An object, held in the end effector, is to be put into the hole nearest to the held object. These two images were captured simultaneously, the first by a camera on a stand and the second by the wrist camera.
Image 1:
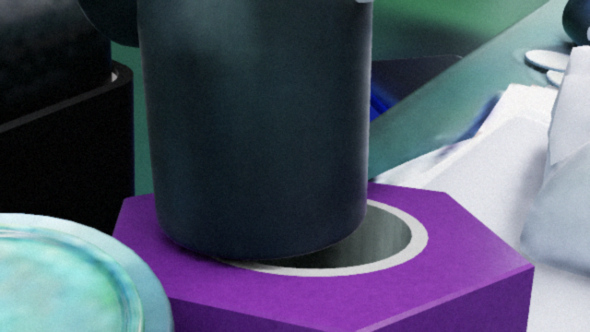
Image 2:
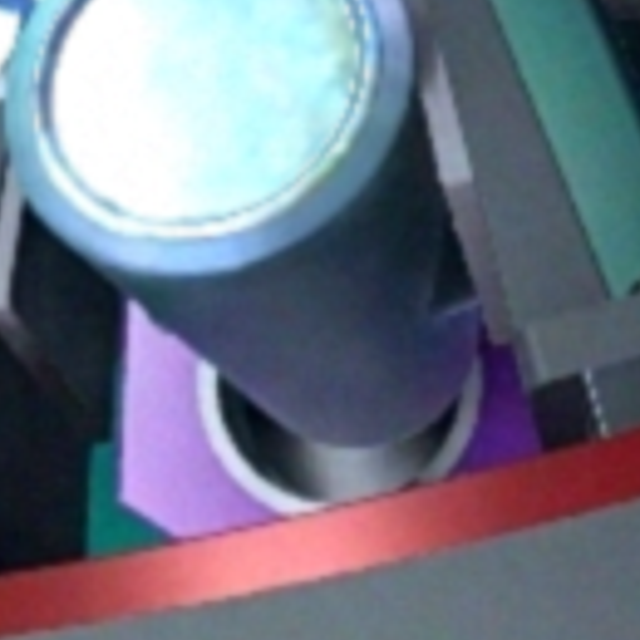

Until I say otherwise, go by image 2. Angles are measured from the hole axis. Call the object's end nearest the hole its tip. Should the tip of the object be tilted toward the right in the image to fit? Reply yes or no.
no
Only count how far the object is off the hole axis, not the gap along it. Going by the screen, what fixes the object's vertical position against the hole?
Bring it lower
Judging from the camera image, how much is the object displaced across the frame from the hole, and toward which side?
4.4 mm toward the right
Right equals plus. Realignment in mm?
-4.4 mm
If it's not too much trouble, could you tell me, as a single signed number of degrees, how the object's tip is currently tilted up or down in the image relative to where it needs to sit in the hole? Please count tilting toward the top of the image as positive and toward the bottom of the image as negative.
-6°
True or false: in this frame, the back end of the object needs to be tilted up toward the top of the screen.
False
